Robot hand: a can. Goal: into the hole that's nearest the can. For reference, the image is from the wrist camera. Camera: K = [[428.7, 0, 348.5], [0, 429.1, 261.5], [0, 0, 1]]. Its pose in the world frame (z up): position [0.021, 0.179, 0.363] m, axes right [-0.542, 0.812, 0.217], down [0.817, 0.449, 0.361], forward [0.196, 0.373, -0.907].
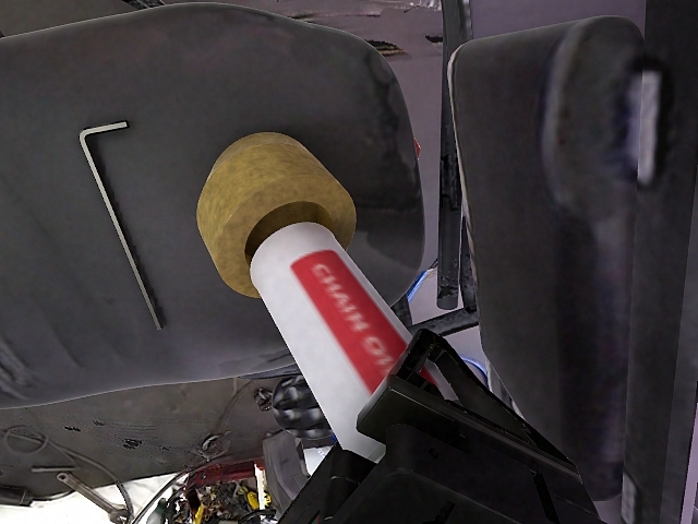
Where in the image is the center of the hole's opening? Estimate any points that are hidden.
[291, 242]

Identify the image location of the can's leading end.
[294, 259]

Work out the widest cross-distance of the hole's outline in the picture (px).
97

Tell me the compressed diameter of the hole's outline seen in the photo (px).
68

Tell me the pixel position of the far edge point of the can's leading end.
[310, 283]

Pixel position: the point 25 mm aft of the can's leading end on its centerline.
[313, 289]

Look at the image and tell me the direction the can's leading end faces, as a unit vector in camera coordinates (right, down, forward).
[-0.49, -0.62, 0.61]

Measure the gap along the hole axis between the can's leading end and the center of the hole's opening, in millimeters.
3.5

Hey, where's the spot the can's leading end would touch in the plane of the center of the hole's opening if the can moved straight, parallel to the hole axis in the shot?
[291, 256]

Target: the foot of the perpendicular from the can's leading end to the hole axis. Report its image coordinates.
[293, 246]

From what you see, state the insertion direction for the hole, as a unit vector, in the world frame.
[-0.12, -0.44, -0.89]

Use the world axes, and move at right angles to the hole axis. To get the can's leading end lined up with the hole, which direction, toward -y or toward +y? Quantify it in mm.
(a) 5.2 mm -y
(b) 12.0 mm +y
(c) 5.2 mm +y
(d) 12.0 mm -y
a

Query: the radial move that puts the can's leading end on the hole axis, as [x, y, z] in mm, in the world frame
[-7.7, -5.2, 3.6]

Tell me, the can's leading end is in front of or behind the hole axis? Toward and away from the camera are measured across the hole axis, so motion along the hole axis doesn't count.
behind

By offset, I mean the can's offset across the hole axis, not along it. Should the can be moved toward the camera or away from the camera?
toward the camera

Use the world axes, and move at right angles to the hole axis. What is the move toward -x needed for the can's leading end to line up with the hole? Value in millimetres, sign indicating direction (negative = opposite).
7.7
